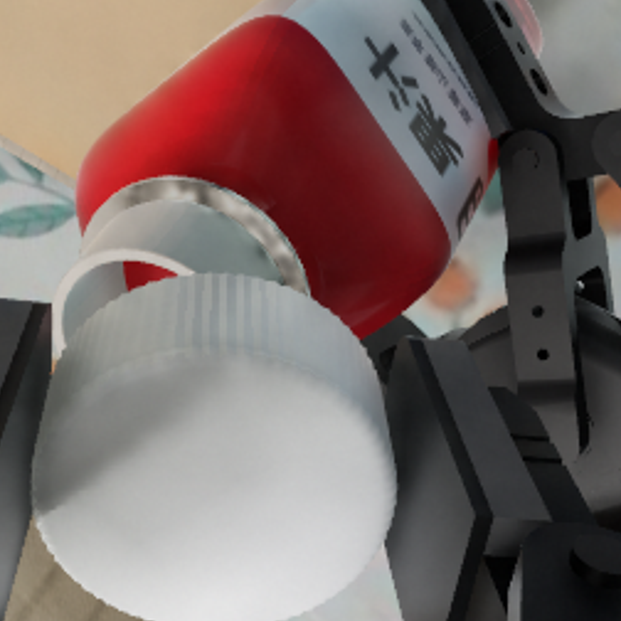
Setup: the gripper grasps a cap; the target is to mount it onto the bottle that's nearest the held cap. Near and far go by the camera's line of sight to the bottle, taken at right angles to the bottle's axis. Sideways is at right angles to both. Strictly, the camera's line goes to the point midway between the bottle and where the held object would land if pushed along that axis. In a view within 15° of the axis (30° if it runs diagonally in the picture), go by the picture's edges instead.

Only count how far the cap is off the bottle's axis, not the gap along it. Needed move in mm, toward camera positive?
-18 mm

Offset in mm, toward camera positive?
18 mm

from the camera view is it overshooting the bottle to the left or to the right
to the right

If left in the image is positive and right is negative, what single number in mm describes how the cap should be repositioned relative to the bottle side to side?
+13 mm

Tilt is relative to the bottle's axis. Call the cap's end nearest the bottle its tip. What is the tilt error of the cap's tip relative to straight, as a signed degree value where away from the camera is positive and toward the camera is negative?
+11.3°

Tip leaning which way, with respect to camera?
Away from the camera.

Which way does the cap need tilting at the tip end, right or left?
Right

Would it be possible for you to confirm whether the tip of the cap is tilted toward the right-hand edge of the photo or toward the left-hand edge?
It is tilted toward the left-hand edge.

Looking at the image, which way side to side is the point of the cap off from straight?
Left
